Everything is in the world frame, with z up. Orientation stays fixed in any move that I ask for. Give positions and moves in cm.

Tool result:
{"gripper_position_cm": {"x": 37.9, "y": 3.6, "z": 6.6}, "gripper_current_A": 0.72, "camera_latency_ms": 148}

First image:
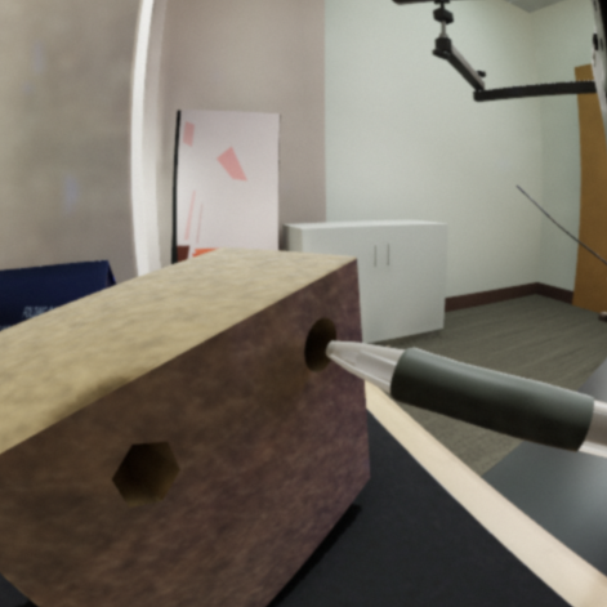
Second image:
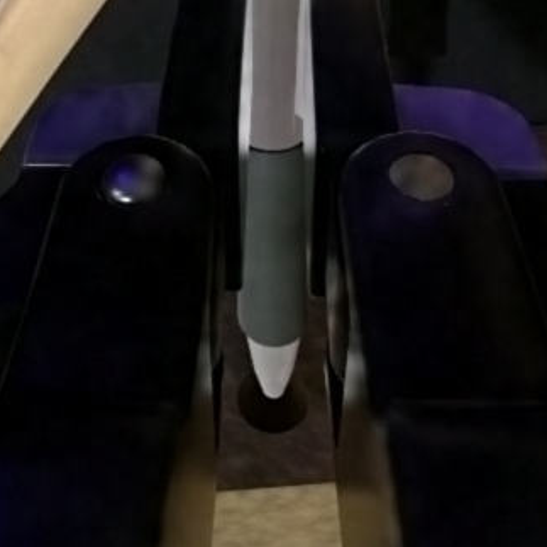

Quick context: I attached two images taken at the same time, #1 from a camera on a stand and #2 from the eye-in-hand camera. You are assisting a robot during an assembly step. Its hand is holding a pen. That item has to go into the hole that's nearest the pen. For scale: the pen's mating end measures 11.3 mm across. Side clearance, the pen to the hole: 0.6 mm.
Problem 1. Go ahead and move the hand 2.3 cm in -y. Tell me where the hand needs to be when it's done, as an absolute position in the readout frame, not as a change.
{"x": 37.9, "y": 1.3, "z": 6.6}
